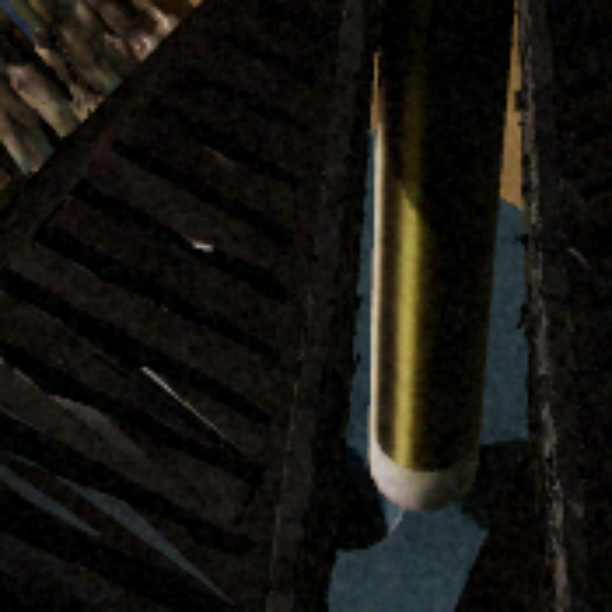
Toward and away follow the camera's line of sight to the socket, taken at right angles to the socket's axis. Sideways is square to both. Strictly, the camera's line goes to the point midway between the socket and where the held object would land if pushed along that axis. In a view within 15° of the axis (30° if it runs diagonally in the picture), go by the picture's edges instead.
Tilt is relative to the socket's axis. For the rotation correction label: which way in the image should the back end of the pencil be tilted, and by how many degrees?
Right, 12°
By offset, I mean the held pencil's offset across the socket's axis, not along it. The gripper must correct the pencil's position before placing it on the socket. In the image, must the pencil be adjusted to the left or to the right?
To the left
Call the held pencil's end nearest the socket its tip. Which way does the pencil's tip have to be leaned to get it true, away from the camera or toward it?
Toward
